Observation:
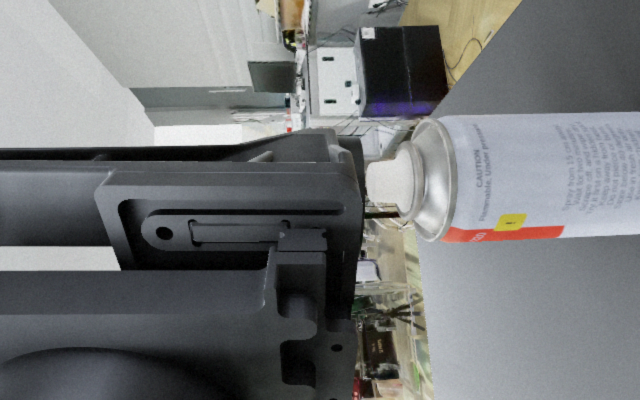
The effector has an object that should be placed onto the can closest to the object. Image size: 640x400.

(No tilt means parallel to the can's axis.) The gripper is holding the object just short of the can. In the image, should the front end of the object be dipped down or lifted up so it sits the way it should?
up
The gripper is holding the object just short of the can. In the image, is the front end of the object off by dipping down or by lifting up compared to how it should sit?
down
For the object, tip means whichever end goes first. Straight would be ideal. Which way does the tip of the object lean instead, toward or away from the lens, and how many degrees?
Toward the lens, 3°
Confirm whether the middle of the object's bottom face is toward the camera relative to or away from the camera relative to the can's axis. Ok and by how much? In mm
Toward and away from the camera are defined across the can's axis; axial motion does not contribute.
7.6 mm away
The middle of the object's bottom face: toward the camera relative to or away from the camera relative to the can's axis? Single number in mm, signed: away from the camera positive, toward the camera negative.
7.6
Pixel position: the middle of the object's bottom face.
(356, 198)
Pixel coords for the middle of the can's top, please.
(369, 182)
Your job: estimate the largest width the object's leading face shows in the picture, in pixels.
122
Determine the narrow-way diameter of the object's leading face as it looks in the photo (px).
15
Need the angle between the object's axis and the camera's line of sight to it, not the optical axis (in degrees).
83
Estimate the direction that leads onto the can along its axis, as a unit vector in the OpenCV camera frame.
[1.00, -0.04, 0.08]
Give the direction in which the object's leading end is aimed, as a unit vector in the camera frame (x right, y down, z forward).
[1.00, 0.01, 0.02]
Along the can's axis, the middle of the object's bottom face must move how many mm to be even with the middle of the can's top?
4.3 mm
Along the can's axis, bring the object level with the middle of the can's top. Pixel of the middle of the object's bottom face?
(366, 197)
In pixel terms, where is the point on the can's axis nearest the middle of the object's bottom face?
(359, 183)
